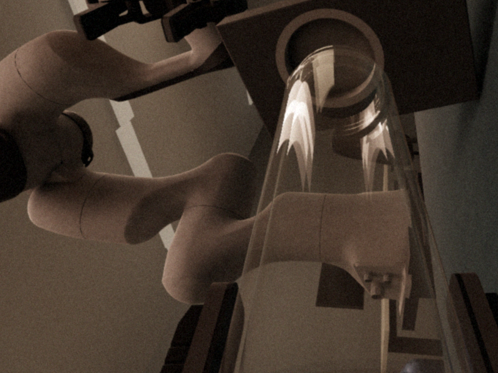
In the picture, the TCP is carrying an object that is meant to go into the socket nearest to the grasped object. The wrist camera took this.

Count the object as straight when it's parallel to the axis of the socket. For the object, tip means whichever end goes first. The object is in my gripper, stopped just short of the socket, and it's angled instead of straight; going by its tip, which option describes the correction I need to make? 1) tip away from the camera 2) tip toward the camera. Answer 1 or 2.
2
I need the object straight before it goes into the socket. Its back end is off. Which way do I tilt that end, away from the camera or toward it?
Away from the camera.
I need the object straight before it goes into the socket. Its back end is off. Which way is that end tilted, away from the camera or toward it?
Toward the camera.
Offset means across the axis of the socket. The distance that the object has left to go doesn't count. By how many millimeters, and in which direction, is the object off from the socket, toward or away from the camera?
12.4 mm away from the camera
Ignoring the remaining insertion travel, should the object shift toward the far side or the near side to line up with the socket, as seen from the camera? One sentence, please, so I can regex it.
It should shift toward the near side.
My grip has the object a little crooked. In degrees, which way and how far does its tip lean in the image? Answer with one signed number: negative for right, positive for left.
6.3°
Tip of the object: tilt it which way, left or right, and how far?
6.3° to the right
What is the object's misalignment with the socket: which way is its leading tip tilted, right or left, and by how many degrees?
Left, 6.3 degrees
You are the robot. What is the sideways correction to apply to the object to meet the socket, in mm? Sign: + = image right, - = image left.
-9.5 mm
